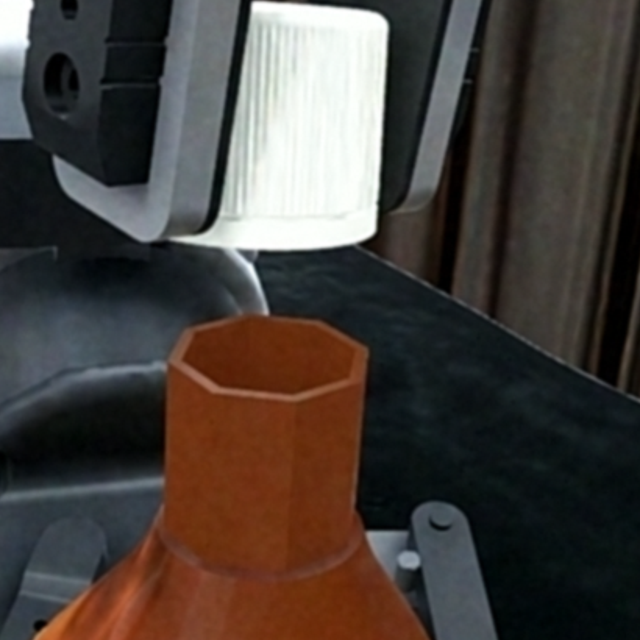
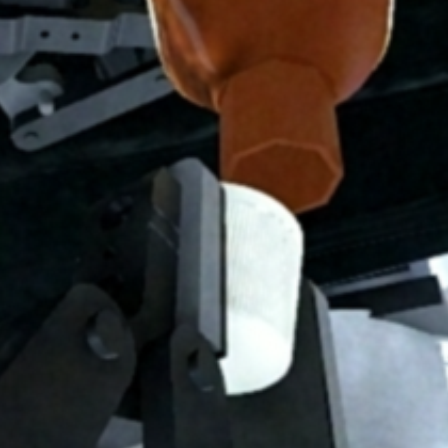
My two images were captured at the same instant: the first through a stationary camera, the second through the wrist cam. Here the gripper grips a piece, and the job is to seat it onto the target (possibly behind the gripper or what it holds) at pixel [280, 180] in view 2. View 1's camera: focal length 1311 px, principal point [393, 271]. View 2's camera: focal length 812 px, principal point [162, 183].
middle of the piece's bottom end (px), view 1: [253, 223]
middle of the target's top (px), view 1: [270, 353]
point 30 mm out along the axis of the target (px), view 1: [285, 98]
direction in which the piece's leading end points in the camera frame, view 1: [-0.07, 0.97, 0.23]
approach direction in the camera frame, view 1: [-0.09, 0.93, 0.36]
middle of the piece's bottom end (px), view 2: [223, 234]
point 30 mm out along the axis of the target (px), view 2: [289, 314]
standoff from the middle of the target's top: 11.9 mm
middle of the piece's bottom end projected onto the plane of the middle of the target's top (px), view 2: [223, 185]
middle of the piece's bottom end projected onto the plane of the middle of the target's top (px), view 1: [248, 315]
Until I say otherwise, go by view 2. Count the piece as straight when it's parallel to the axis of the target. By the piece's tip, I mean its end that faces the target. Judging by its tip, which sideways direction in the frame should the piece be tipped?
Left
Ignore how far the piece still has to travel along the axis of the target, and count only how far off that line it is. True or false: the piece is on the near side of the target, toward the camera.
False
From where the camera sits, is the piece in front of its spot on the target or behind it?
behind
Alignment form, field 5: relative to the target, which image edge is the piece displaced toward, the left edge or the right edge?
Left edge
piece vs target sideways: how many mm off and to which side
11.1 mm, left
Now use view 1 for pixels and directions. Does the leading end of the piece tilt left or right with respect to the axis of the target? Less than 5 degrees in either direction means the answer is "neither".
neither
